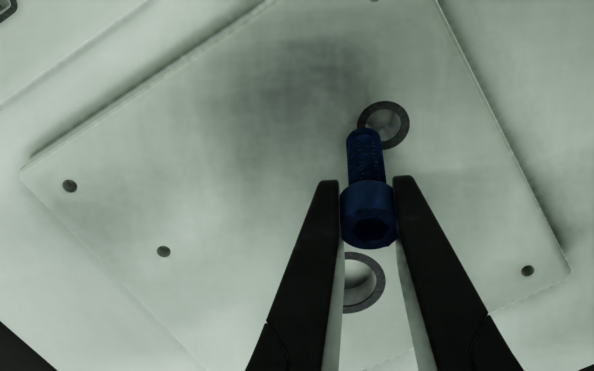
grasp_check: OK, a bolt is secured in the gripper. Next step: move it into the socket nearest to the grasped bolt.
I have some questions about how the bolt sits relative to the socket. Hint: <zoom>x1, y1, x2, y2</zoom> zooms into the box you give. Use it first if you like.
<zoom>290, 90, 440, 240</zoom>
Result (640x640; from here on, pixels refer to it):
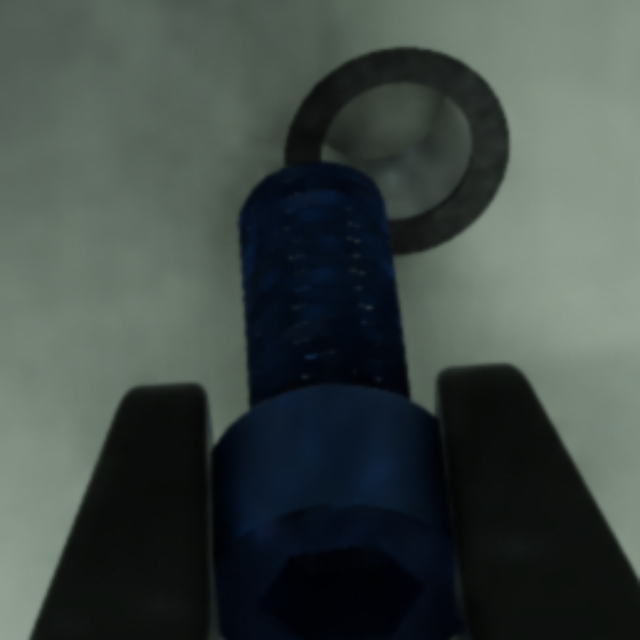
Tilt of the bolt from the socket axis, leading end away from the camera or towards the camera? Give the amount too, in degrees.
towards, 13°
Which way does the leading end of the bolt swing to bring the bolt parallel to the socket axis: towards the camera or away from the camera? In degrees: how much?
away, 13°
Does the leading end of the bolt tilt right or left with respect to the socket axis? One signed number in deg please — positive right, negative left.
8
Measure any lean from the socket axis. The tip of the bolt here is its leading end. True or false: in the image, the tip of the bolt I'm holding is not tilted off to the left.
True
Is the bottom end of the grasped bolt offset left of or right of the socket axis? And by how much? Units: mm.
left, 5.6 mm
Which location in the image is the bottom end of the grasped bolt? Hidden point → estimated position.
(312, 214)
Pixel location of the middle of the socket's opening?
(397, 154)
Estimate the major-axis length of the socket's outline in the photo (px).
154 px
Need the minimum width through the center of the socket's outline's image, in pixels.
138 px
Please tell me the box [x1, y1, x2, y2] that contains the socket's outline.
[320, 83, 471, 223]
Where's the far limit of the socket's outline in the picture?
(417, 220)
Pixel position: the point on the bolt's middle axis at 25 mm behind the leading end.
(332, 536)
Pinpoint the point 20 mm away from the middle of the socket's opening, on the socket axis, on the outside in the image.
(452, 305)
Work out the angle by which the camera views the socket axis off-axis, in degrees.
24°
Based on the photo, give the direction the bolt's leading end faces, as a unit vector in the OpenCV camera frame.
[0.05, -0.68, 0.73]
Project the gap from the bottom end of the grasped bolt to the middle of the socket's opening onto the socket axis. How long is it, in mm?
6.1 mm
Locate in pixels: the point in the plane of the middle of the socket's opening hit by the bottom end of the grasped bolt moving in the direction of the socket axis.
(300, 171)
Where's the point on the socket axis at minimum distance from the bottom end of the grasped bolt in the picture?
(412, 196)
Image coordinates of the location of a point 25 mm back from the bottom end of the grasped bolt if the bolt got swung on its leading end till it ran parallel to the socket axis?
(370, 430)
